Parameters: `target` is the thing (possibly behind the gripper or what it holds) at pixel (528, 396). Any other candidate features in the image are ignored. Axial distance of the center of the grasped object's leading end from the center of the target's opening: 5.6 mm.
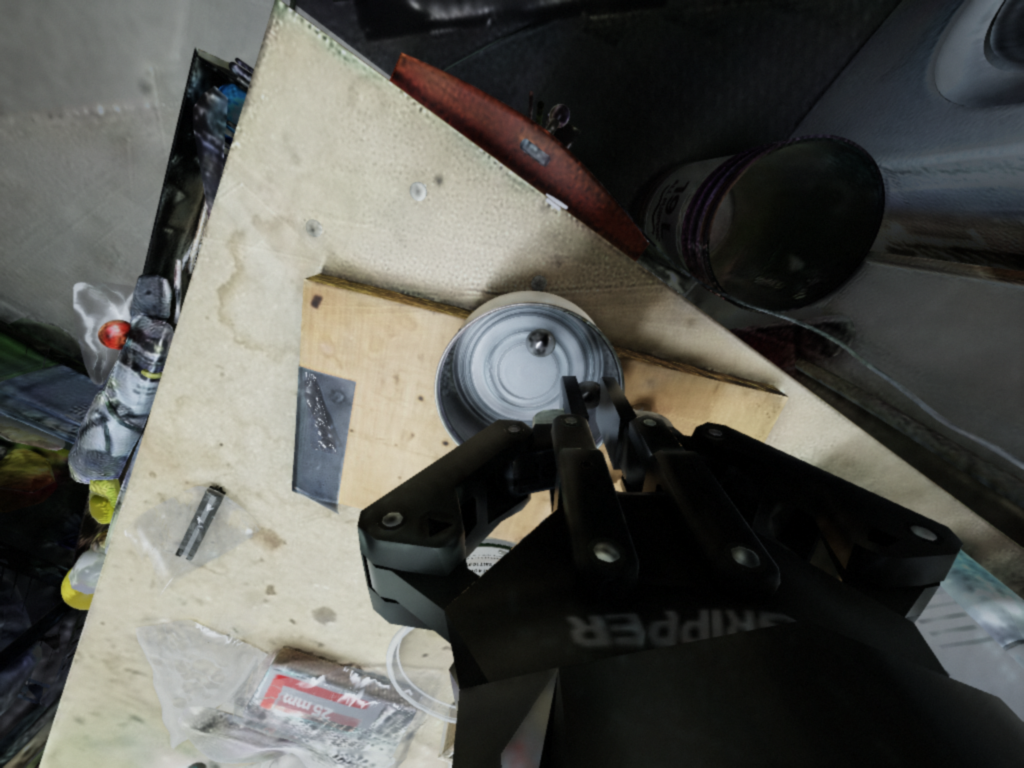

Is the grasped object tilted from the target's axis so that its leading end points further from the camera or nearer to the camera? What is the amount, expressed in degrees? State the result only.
11 deg nearer

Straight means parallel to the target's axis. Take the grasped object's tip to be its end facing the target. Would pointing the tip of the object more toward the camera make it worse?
Yes

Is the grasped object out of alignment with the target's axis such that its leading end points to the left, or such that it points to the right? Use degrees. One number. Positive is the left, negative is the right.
-2

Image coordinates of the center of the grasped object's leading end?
(586, 394)

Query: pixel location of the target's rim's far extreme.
(544, 471)

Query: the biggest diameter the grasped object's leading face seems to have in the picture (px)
34

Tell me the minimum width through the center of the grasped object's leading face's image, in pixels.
26

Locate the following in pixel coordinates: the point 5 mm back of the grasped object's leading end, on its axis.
(588, 401)

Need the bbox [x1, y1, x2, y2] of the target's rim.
[437, 305, 621, 472]

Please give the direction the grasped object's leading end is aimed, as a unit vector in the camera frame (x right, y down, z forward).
[0.03, -0.58, 0.81]

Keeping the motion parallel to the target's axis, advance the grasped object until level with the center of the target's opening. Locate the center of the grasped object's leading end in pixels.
(585, 388)

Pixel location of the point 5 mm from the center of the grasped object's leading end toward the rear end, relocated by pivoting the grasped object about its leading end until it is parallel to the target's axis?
(588, 399)
